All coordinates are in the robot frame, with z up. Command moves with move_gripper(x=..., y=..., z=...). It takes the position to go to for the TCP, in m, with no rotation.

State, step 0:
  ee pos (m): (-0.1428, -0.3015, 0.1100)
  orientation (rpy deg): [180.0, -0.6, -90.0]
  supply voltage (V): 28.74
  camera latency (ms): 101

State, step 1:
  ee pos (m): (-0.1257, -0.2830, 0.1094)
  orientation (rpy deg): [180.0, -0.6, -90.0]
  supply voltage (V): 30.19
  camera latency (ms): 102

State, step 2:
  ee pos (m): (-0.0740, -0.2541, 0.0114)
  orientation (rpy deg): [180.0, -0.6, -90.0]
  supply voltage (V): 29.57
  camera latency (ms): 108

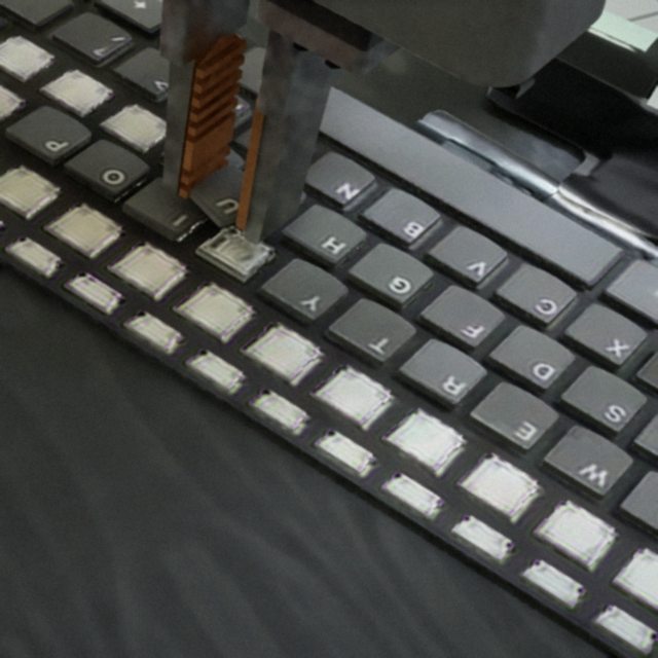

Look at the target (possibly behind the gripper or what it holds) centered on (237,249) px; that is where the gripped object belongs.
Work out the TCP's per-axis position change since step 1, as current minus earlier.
(0.0517, 0.0289, -0.0980)
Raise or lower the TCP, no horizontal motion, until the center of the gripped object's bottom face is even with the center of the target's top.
move_gripper(x=-0.0740, y=-0.2541, z=0.0036)
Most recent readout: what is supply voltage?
29.57 V
